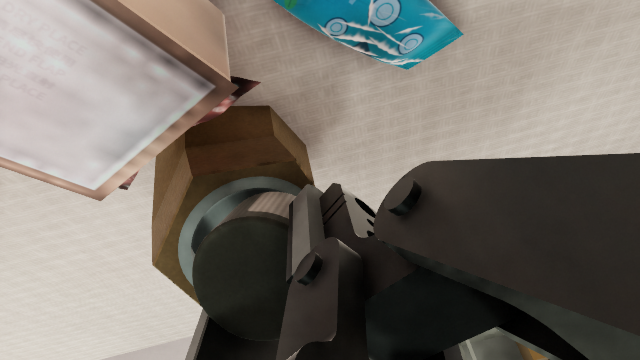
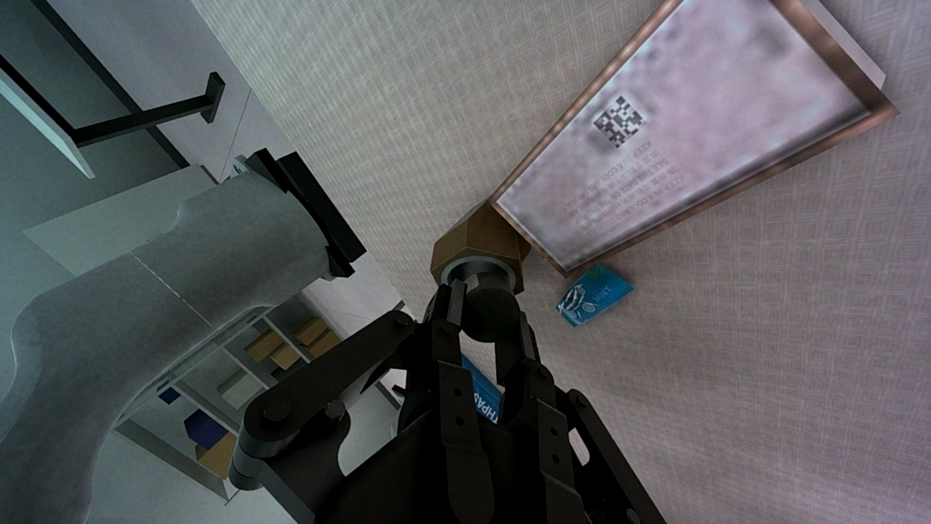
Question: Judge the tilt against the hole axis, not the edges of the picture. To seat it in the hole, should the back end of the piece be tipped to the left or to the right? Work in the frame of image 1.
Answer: right

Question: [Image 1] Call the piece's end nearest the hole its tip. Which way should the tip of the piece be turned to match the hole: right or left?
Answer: Left

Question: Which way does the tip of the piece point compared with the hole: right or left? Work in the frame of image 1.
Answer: Right

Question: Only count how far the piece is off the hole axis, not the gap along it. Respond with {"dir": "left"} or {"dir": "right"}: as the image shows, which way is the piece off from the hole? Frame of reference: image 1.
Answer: {"dir": "right"}

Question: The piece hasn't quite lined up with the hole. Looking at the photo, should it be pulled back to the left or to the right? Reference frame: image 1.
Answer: It should be pulled back to the left.

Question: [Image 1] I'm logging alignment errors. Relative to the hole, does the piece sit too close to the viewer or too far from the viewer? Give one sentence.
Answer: It sits too close to the viewer.

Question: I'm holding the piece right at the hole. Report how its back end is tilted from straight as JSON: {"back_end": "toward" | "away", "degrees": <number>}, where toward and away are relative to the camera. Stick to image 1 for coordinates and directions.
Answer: {"back_end": "toward", "degrees": 20}
